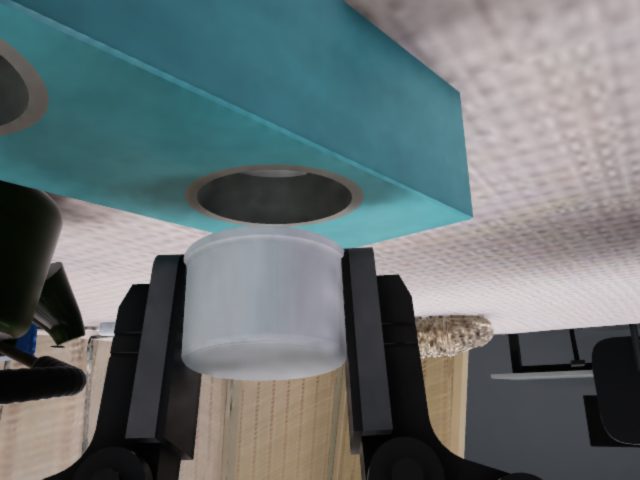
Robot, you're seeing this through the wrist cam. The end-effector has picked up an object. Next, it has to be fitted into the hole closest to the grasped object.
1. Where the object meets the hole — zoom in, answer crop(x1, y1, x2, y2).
crop(50, 90, 360, 400)
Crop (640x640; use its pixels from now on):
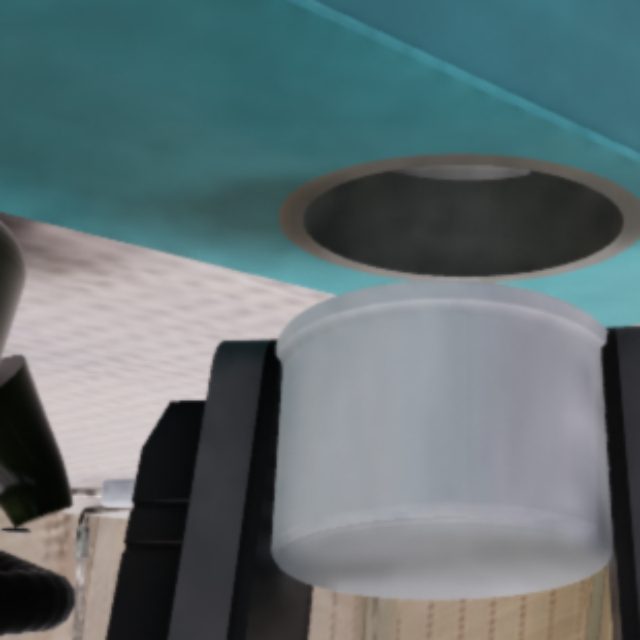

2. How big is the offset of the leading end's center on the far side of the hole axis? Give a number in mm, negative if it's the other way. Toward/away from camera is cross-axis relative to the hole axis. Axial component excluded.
-4.6

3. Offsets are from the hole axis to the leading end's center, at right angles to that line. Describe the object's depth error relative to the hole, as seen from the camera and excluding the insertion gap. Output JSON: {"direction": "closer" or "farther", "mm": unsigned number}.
{"direction": "closer", "mm": 4.6}

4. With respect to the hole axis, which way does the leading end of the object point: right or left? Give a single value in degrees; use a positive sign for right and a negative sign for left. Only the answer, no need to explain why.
0.3

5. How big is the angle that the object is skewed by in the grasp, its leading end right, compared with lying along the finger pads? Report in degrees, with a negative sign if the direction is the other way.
-0.1

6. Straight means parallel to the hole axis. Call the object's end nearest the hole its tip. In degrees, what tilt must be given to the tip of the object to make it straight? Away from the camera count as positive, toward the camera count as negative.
-9.9°

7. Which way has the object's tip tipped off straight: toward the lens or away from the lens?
Away from the lens, by 9.9°.

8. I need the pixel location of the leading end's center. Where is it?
(447, 355)

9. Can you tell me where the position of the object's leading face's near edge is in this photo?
(446, 278)

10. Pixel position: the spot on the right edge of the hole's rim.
(622, 229)

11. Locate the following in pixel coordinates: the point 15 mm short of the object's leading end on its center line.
(446, 498)

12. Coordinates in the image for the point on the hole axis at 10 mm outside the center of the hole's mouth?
(465, 315)

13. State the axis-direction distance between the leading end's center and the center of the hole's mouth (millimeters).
15.6

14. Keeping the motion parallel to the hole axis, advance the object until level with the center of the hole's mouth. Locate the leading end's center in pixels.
(448, 213)
